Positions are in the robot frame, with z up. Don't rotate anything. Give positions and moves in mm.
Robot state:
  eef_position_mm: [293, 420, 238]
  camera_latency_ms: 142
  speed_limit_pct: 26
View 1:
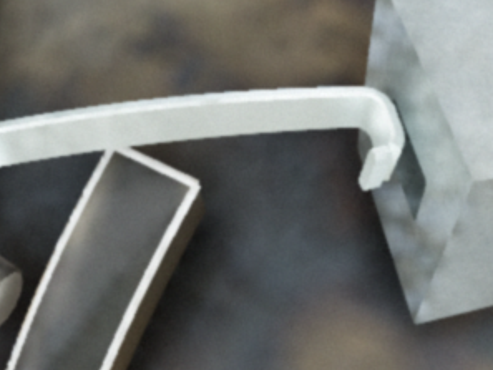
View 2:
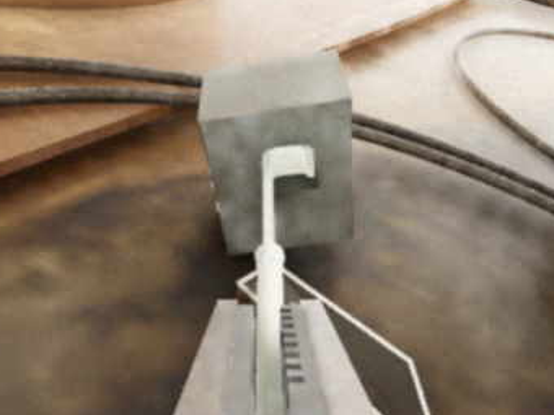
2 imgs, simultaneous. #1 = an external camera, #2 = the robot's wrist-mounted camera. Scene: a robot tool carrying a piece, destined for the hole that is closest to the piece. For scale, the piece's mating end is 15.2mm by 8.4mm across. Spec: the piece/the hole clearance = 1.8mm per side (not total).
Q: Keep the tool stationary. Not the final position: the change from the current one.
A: [0, 0, 0]
